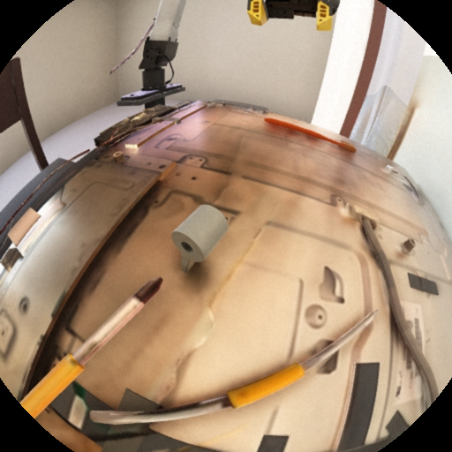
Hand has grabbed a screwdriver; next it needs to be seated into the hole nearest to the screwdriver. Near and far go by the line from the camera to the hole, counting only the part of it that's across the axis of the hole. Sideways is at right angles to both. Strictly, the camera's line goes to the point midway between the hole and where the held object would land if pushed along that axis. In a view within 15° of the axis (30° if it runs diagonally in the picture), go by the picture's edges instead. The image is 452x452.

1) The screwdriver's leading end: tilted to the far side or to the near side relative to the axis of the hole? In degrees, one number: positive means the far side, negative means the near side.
9

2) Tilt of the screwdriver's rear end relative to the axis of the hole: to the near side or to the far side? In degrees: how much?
9° to the near side

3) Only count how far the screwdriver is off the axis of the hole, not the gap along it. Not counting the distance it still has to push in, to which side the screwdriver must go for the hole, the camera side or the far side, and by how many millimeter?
To the camera side, 2 mm.

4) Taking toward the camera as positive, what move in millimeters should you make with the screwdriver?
2 mm

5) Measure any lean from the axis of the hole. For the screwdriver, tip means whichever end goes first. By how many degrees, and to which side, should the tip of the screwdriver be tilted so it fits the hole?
4° to the left

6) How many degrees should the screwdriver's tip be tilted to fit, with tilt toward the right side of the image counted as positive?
-4°

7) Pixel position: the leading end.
[161, 278]

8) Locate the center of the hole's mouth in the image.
[187, 247]

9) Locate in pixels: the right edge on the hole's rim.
[192, 252]

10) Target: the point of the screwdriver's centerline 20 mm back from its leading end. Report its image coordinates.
[126, 311]

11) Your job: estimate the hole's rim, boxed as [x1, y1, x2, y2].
[181, 241, 193, 253]

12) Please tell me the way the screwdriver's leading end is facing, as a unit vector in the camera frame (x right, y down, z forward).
[0.49, -0.49, 0.72]

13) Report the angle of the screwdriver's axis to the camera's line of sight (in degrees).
70

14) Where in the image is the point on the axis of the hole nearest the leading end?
[160, 276]

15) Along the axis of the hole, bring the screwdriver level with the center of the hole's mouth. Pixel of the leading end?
[186, 250]
